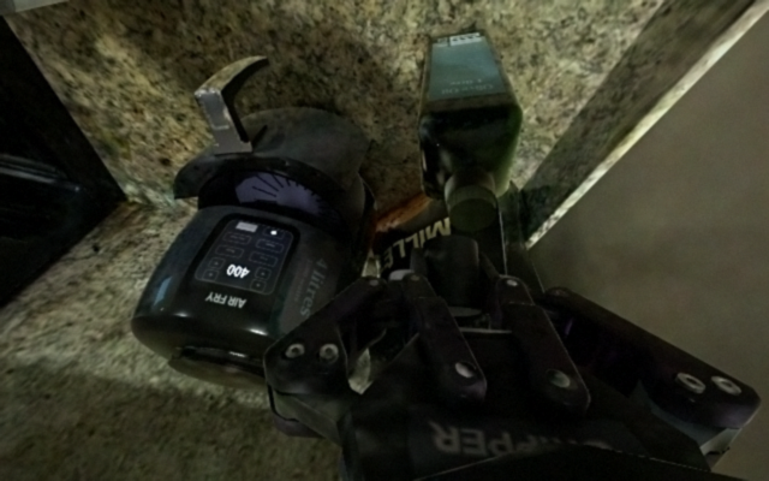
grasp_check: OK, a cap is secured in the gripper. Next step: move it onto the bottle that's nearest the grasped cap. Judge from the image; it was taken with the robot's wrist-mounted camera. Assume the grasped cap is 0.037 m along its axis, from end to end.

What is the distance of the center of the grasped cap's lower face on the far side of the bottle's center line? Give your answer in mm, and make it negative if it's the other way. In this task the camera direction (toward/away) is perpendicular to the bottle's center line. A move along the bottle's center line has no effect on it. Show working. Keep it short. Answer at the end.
Leading end at (449, 246), bottle at (472, 215)
Gap along the axis ≈ 20.7 mm
Pushed straight on, it lands at (448, 221)
Its miss has a component of 3.3 px away from the camera
Scale that way ≈ 1.17 px/mm
Offset = 3.3 / 1.17 = 2.8 mm
So: 2.8

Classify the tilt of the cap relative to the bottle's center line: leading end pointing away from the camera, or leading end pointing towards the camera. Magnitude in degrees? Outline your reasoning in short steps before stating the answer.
If it were straight, the cap would be seen about 49° from end-on
It's seen about 67° from end-on
Its tail end leans 67 - 49 = 18° away from the camera, so its leading end points towards the camera
So: 18 degrees towards

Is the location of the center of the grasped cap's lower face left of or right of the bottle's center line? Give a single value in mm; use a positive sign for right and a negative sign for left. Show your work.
Leading end at (449, 246), bottle at (472, 215)
Gap along the axis ≈ 20.7 mm
Pushed straight on, it lands at (448, 221)
Its miss has a component of 23.7 px left
Scale that way ≈ 1.68 px/mm
Offset = 23.7 / 1.68 = 14.1 mm
So: -14.1
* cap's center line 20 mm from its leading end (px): (450, 279)
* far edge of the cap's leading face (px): (450, 255)
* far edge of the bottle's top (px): (472, 231)
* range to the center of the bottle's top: 17.4 cm
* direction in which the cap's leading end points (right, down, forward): [0.06, -0.91, 0.40]
